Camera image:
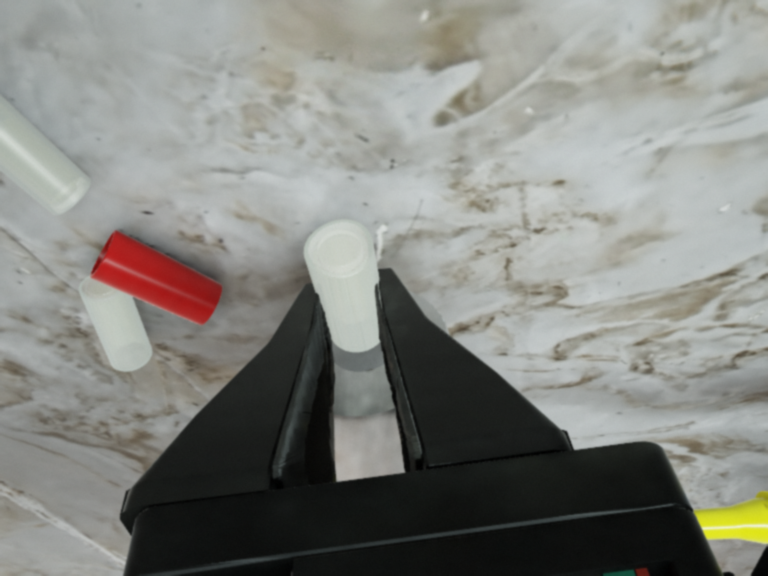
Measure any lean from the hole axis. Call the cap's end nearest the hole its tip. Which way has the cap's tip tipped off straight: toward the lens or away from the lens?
Away from the lens, by 16°.
